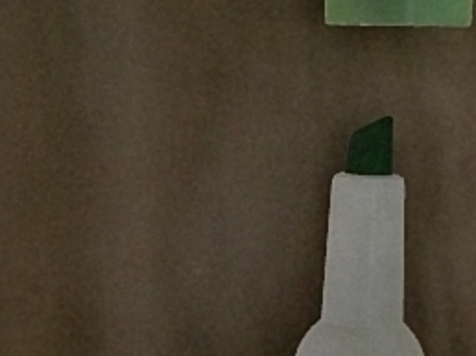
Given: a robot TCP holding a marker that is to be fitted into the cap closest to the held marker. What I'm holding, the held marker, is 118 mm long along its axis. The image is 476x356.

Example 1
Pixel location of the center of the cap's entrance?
(397, 25)

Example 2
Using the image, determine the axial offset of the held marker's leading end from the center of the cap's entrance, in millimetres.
10

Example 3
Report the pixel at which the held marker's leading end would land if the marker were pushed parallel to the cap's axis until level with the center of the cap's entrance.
(381, 25)

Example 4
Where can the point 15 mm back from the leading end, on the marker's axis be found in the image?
(372, 250)

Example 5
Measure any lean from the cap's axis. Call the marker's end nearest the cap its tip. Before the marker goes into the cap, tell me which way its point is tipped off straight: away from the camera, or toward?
Away

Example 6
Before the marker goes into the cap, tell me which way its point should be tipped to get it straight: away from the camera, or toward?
Toward

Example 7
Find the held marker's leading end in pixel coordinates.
(378, 115)

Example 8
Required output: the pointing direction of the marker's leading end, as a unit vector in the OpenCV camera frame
[0.04, -0.98, -0.18]

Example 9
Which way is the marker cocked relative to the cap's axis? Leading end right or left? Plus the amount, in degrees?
1 deg right

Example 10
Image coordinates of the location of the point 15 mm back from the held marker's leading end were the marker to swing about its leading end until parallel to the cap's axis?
(375, 250)

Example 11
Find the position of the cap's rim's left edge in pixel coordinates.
(352, 24)
